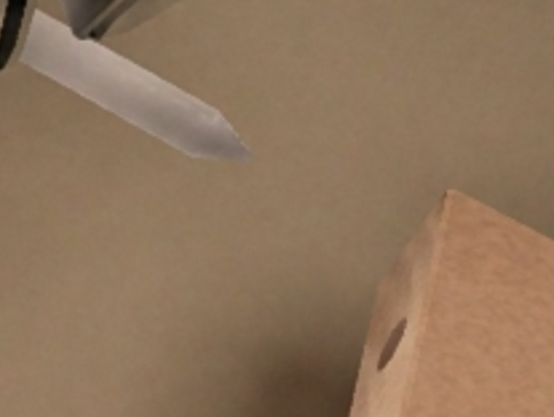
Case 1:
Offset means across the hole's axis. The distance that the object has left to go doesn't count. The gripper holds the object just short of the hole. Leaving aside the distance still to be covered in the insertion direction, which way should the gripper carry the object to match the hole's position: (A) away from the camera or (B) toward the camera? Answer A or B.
A
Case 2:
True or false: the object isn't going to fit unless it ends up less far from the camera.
False
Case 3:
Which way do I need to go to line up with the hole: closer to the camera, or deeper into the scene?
Deeper into the scene.
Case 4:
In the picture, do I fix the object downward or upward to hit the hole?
Fix it downward in the picture.
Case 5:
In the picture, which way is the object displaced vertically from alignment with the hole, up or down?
Up
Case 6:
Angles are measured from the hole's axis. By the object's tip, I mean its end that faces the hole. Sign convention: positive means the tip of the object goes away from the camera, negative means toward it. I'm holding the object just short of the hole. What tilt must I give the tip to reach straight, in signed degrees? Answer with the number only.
14
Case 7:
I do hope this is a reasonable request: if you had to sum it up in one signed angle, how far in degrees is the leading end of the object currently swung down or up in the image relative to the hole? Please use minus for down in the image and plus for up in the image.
-2°
